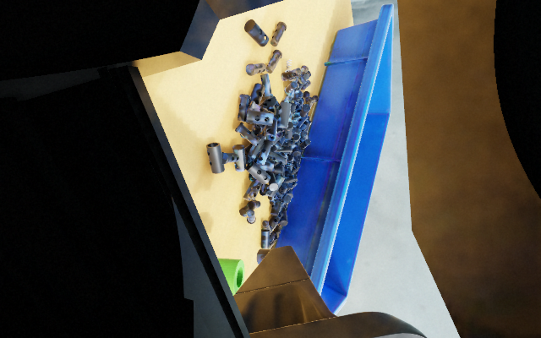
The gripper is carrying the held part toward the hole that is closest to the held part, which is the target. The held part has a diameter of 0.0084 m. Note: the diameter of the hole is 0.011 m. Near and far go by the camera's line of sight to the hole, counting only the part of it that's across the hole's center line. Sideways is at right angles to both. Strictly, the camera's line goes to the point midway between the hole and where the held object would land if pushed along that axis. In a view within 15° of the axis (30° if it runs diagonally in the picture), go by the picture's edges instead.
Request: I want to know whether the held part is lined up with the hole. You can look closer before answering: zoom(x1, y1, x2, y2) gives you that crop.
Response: zoom(180, 180, 300, 300)
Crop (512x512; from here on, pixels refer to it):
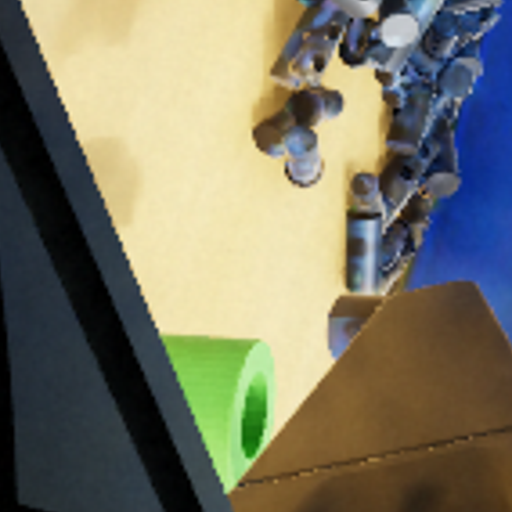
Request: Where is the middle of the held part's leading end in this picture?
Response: (340, 328)
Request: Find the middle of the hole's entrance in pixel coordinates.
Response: (255, 414)
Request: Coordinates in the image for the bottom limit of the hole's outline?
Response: (250, 460)
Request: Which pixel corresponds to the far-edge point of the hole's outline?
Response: (267, 414)
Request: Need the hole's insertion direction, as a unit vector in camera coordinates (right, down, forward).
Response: [-0.98, 0.02, 0.20]
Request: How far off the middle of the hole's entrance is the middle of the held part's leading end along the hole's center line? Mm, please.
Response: 14.2 mm
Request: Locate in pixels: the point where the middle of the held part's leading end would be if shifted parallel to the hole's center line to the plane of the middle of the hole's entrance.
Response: (234, 321)
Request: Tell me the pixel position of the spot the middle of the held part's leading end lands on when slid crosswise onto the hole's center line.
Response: (356, 422)
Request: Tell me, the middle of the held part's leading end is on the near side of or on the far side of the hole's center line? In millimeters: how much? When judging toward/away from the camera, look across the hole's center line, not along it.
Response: 12.9 mm to the near side
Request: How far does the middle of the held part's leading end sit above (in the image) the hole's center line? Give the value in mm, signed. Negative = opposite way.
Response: 11.1
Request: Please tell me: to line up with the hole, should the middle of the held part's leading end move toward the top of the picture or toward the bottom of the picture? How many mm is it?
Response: 11.1 mm down
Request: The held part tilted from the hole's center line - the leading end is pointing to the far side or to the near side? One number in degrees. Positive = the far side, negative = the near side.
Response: 14.4
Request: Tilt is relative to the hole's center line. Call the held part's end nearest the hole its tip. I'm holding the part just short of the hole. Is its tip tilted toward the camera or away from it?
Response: Away from the camera.
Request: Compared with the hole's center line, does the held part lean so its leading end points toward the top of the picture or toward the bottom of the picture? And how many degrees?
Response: 1.2° up
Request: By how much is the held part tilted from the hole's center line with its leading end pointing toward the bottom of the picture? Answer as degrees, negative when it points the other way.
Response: -1.2
